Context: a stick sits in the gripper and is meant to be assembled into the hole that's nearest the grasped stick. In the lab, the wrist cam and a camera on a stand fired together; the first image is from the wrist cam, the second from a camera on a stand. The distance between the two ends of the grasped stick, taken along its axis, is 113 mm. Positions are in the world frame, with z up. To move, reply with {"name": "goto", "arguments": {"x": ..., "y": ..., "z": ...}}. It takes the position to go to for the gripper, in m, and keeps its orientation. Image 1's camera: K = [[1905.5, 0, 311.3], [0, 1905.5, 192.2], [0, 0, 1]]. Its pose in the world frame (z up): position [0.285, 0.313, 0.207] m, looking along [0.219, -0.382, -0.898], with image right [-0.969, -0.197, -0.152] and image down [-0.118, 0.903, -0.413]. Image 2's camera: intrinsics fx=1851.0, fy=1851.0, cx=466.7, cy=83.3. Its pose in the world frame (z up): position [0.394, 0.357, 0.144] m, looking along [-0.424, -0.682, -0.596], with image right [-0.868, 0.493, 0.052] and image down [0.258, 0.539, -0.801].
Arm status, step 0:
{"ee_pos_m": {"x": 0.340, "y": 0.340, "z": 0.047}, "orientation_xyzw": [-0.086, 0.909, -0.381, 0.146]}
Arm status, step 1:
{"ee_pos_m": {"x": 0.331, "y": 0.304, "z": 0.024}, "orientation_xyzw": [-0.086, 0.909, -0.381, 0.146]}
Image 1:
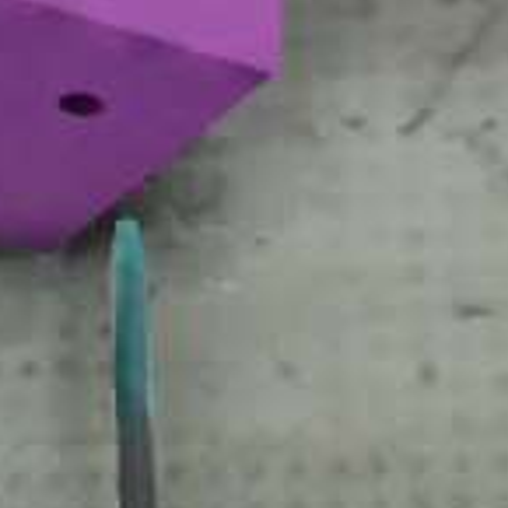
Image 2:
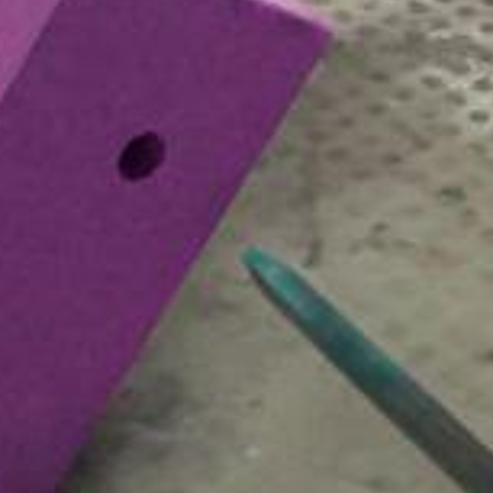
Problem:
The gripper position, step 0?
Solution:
{"x": 0.340, "y": 0.340, "z": 0.047}

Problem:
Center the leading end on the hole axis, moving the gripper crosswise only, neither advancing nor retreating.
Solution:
{"name": "goto", "arguments": {"x": 0.335, "y": 0.305, "z": 0.030}}

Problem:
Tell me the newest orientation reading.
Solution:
[-0.086, 0.909, -0.381, 0.146]
